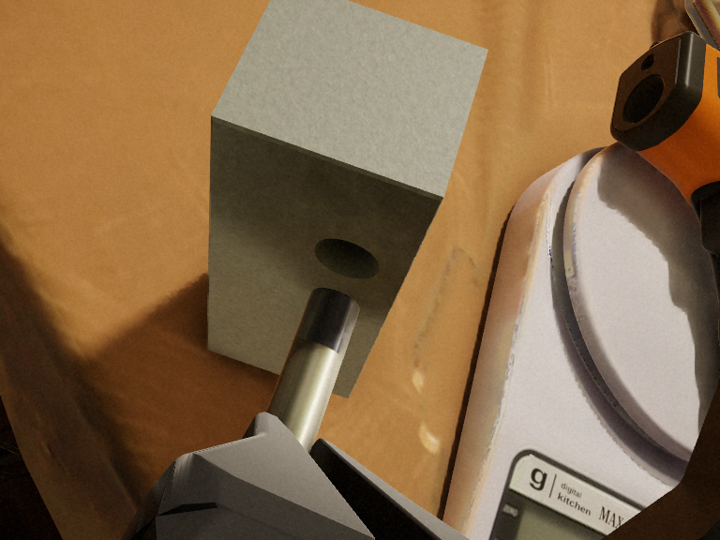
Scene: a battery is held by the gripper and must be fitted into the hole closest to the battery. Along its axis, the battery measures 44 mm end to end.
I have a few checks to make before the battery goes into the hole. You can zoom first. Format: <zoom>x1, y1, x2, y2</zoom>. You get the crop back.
<zoom>210, 180, 550, 520</zoom>
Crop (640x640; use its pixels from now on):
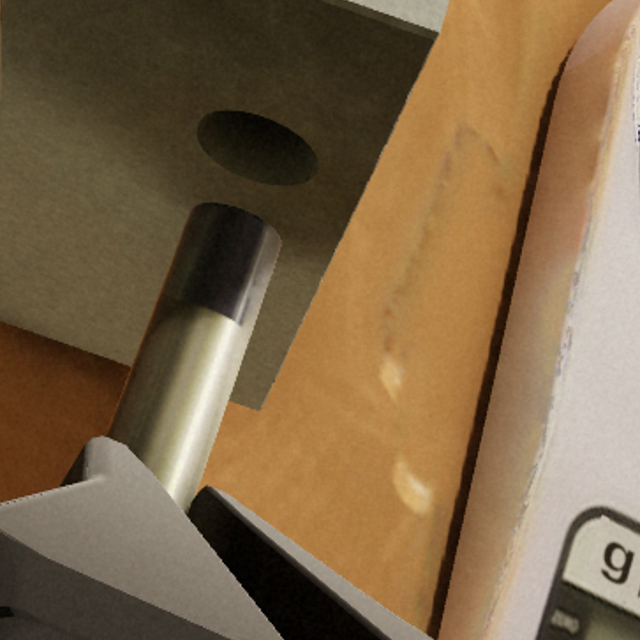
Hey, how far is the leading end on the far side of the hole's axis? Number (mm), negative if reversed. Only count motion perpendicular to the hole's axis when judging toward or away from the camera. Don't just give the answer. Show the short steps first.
Leading end at (239, 217), hole at (257, 148)
Gap along the axis ≈ 10.1 mm
Pushed straight in, it lands at (267, 139)
Its miss has a component of 12.3 px closer to the camera
Scale that way ≈ 4.61 px/mm
Offset = 12.3 / 4.61 = 2.7 mm
Final answer: -2.7
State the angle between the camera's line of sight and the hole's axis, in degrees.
60°
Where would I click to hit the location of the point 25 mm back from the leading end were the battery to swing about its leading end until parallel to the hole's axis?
(163, 431)
